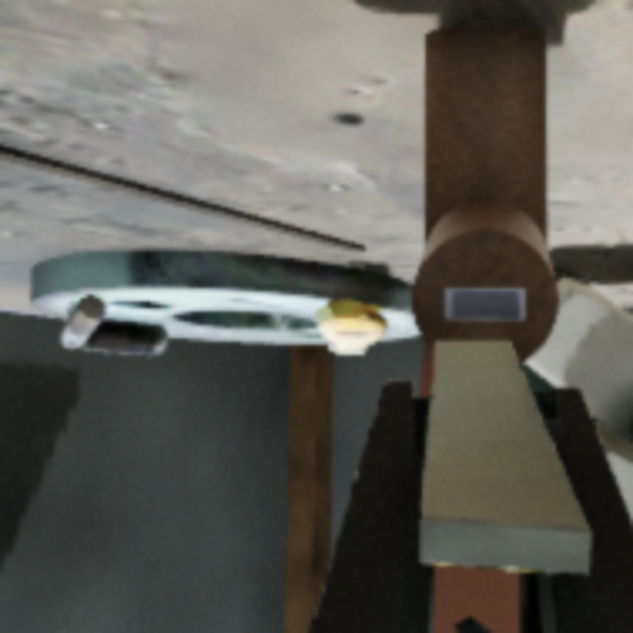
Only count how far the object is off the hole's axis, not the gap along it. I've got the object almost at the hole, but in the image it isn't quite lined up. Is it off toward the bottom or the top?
top
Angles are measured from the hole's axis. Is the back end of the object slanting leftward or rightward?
It slants rightward.
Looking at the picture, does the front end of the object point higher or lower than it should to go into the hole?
lower
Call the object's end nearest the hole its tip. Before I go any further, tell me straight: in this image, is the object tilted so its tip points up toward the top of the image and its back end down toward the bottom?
No
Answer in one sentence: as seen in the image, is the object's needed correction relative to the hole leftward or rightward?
Its needed correction is rightward.
